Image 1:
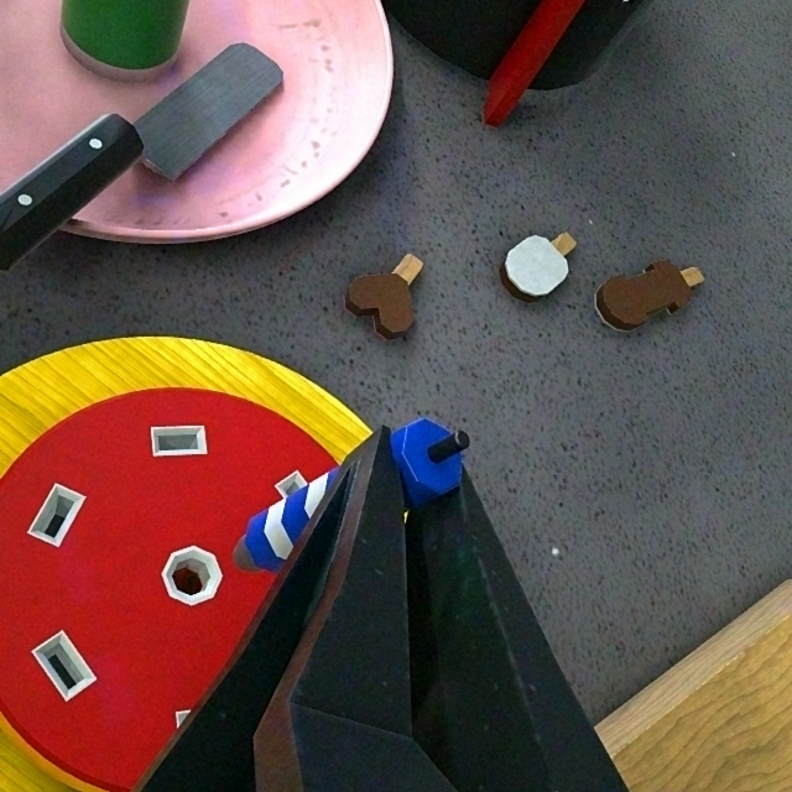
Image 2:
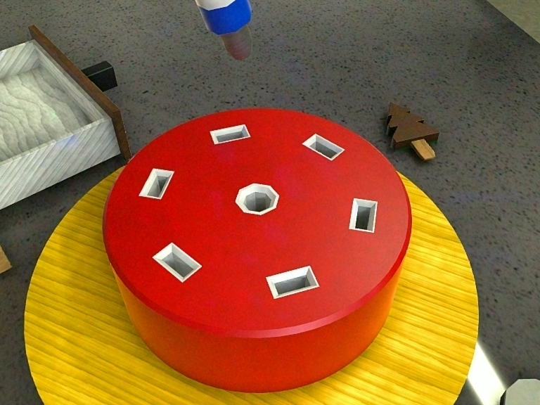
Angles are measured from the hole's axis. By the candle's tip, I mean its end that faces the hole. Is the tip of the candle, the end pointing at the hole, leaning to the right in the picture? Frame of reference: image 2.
Yes
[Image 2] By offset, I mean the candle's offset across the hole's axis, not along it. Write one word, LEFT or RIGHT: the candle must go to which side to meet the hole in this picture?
RIGHT
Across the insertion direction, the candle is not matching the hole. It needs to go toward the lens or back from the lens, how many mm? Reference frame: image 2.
Toward the lens, 7.9 mm.
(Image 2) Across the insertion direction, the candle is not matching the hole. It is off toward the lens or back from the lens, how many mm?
Back from the lens, 7.9 mm.
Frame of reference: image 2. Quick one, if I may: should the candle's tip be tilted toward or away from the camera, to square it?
Toward
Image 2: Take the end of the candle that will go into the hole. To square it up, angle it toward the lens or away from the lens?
Toward the lens
